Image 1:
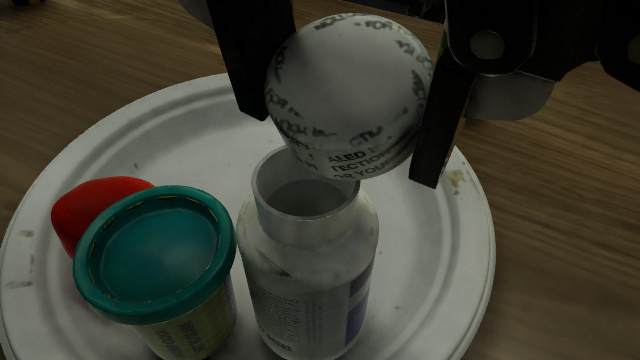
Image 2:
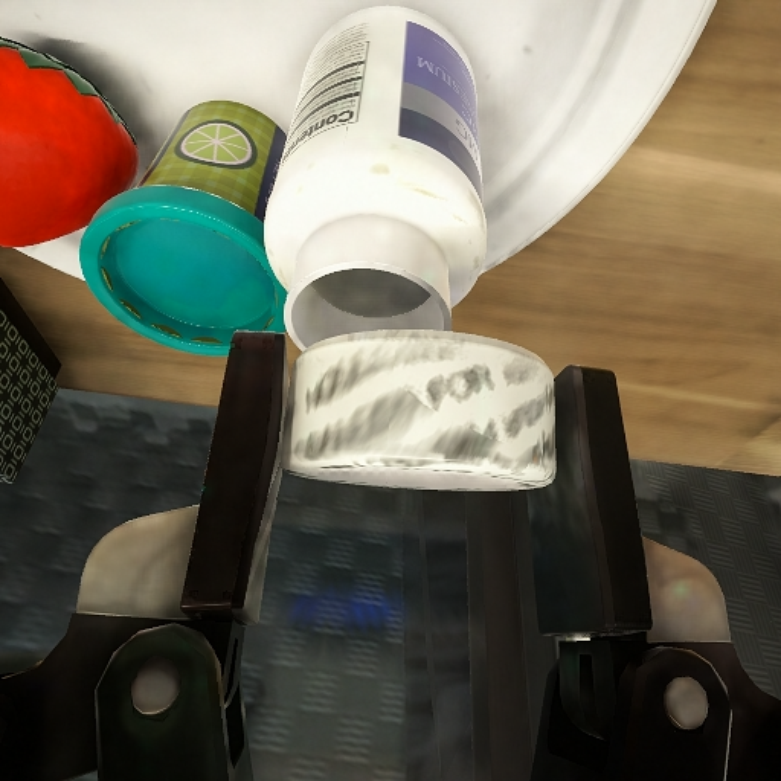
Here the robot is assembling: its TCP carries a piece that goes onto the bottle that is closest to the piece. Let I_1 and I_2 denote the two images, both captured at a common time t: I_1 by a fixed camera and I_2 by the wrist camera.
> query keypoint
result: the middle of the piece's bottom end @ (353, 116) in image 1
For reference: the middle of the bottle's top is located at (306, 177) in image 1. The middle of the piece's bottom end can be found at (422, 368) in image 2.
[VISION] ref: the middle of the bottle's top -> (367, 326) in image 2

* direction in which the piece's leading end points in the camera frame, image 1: [0.14, 0.39, 0.91]
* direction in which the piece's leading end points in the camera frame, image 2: [0.06, -0.97, 0.24]
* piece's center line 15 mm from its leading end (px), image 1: (348, 82)
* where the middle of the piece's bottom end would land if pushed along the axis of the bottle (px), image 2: (423, 289)
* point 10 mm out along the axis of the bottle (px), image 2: (363, 369)
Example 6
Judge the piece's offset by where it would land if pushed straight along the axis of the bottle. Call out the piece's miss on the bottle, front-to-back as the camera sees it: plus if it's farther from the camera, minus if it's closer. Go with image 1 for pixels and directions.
+6.5 mm
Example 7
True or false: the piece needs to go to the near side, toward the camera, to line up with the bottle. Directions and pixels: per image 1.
True
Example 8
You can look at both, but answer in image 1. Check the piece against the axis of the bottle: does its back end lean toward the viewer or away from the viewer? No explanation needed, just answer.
toward
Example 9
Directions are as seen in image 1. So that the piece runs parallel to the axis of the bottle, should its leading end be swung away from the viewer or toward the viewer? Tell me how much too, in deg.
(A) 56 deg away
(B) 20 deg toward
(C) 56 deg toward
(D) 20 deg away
B
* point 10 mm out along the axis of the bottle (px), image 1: (305, 151)
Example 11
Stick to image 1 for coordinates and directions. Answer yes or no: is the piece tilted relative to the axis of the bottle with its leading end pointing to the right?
yes
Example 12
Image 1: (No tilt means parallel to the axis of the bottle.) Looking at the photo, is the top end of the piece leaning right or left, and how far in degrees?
Left, 8°
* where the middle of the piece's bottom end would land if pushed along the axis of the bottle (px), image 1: (349, 162)
